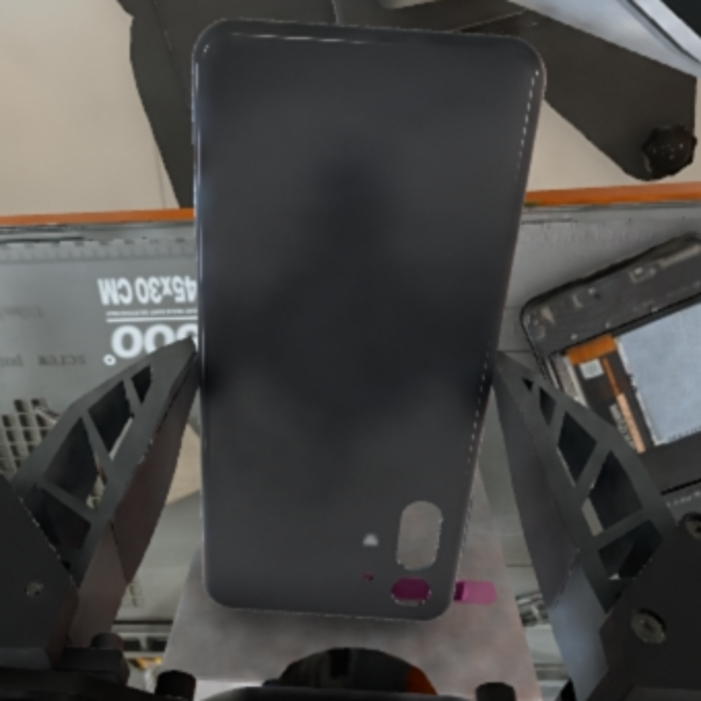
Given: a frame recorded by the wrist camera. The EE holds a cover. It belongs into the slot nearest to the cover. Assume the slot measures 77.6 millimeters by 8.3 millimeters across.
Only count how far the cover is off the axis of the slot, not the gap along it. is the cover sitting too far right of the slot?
no
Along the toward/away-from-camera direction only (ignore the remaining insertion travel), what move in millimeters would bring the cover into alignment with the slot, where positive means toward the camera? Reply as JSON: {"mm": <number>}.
{"mm": -14}
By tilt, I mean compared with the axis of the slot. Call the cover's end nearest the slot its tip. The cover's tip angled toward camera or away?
toward
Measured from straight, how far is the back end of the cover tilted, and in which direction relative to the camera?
2°, away from the camera
